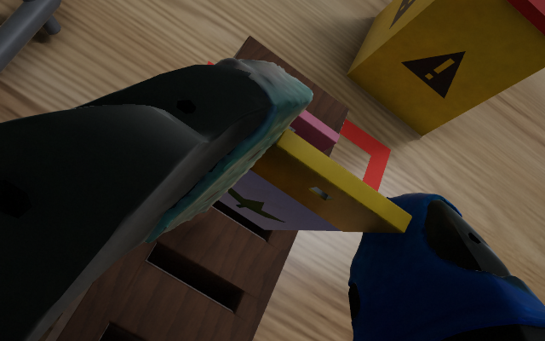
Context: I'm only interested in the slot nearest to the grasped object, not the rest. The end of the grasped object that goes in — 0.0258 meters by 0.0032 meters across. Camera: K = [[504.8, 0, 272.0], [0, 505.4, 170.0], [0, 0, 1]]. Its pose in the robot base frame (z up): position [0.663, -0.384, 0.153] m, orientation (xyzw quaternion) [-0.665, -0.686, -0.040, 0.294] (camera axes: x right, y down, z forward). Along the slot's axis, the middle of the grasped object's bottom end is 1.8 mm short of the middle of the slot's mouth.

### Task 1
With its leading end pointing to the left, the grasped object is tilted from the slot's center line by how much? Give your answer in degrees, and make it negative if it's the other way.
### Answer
-8

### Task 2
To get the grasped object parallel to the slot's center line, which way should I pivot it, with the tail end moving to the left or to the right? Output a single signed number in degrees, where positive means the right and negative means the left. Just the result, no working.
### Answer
8

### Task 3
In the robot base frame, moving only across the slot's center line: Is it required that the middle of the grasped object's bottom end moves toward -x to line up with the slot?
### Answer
no

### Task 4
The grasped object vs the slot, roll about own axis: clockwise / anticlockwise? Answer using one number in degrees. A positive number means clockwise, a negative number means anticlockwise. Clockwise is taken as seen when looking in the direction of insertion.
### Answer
0

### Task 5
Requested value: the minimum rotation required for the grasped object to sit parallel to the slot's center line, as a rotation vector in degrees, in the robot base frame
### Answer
[-9, -15, 0]

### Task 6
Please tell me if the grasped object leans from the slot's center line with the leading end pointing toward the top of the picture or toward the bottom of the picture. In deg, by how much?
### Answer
up, 15 degrees

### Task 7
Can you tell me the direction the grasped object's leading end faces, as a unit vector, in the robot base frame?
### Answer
[-0.25, 0.15, -0.96]

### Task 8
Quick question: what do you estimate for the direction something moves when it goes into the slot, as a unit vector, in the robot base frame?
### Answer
[0.00, 0.00, -1.00]

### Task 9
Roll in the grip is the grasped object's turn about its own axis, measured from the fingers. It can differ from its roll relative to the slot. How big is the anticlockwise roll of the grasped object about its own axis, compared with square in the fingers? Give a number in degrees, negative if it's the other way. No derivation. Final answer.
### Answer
0

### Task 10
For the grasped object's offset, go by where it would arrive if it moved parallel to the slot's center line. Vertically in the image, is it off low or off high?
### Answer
High
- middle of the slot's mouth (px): [231, 207]
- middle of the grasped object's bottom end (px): [232, 203]
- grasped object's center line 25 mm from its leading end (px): [255, 198]
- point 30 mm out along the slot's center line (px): [278, 174]
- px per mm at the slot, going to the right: 3.1
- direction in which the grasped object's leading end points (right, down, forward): [-0.31, 0.10, 0.94]
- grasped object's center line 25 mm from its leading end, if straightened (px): [269, 175]
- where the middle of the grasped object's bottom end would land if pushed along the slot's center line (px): [229, 204]
